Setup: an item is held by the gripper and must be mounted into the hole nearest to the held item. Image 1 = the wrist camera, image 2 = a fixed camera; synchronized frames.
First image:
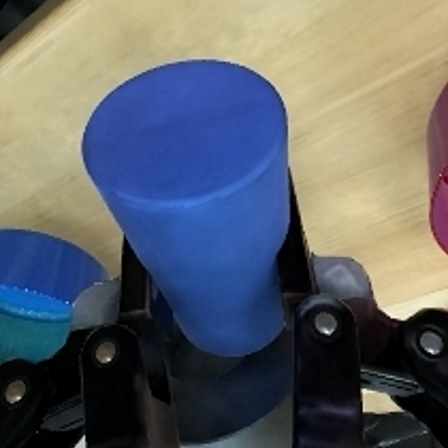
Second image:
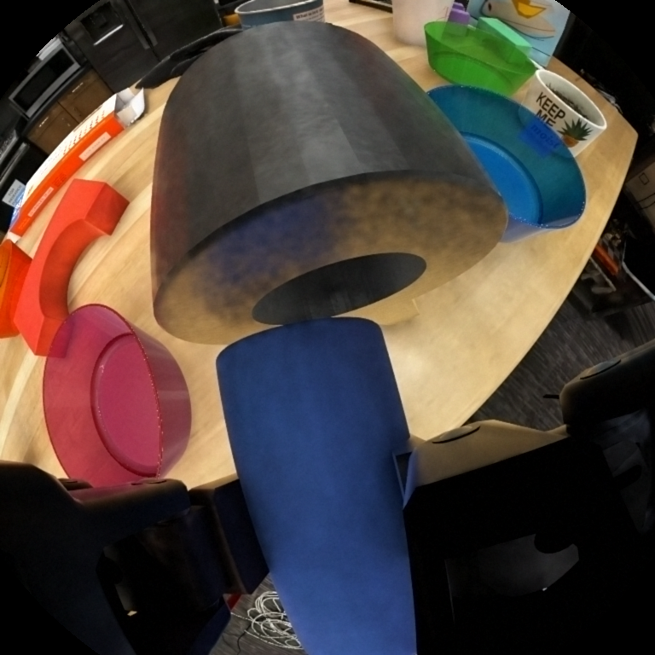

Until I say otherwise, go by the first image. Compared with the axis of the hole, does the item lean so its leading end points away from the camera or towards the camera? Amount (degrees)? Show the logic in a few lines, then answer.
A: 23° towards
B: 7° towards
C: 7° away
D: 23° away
If it were straight, the item would be seen about 33° from end-on
It's seen about 26° from end-on
Its tail end leans 33 - 26 = 7° towards the camera, so its leading end points away from the camera
Answer: C
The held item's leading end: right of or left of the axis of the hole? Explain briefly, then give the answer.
Leading end at (232, 301), hole at (200, 324)
Gap along the axis ≈ 7.8 mm
Pushed straight in, it lands at (236, 313)
Its miss has a component of 38.1 px right
Scale that way ≈ 2.97 px/mm
Offset = 38.1 / 2.97 = 12.8 mm
Answer: Right
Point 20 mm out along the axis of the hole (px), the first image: (186, 292)
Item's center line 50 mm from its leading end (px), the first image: (206, 209)
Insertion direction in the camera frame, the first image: [0.16, 0.63, 0.76]
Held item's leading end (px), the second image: (298, 347)
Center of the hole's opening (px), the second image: (341, 295)
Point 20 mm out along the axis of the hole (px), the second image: (368, 384)
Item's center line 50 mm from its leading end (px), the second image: (349, 551)
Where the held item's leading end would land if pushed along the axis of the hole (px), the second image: (290, 314)
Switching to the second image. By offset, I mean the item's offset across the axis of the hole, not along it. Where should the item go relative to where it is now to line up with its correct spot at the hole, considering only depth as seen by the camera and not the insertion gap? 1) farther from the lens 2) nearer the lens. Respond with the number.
2
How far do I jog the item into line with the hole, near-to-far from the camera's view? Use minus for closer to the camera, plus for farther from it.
-3.9 mm
